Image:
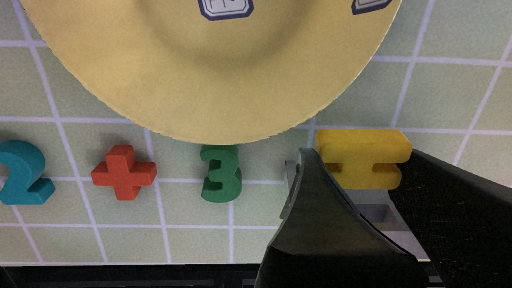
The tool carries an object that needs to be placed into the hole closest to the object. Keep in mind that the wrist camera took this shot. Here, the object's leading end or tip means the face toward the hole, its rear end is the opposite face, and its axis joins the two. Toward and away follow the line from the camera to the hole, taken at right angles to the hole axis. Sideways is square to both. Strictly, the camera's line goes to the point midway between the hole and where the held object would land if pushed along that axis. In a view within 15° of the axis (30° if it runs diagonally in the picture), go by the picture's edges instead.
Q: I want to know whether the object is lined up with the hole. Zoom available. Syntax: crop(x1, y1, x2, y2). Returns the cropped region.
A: crop(250, 90, 430, 270)
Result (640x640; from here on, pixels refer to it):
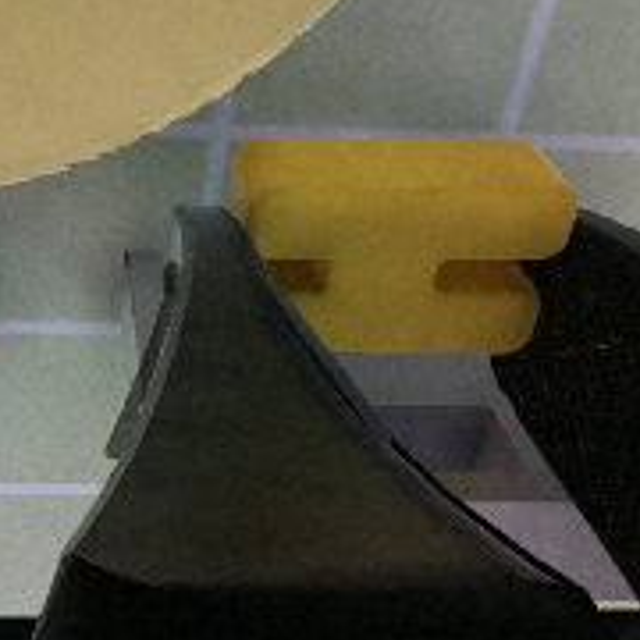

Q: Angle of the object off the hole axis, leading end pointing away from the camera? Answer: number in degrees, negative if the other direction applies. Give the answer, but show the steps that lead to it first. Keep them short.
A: If it were straight, the object would be seen about 56° from end-on
It's seen about 51° from end-on
Its rear end leans 56 - 51 = 5° closer to the camera, so its leading end points farther from the camera
So: 5

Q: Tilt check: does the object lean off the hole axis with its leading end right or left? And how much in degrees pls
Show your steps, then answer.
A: Leading end at (361, 323)
20 mm back along its center line: (397, 181)
If it were straight, that would be at (389, 173)
The difference has a component of 9.2 px right
At about 9.95 px/mm, that's 9.2 / 9.95 = 0.9 mm
Its rear end leans asin(0.9 / 20) = 3° that way, so its leading end points left
So: left, 3°

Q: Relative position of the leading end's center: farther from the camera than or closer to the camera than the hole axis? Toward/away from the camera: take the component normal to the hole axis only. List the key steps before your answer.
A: Leading end at (361, 323), hole at (370, 436)
Gap along the axis ≈ 18.6 mm
Pushed straight in, it lands at (339, 442)
Its miss has a component of 13.4 px closer to the camera
Scale that way ≈ 5.16 px/mm
Offset = 13.4 / 5.16 = 2.6 mm
So: closer

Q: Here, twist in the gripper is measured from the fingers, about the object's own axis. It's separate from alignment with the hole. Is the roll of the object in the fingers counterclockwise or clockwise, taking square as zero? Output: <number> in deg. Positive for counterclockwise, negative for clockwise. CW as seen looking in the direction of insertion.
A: -3

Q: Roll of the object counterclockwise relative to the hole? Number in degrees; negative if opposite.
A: 0

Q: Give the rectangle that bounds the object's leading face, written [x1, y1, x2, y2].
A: [213, 293, 523, 357]

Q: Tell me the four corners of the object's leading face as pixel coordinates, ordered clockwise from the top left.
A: (213, 293), (485, 295), (523, 357), (228, 354)
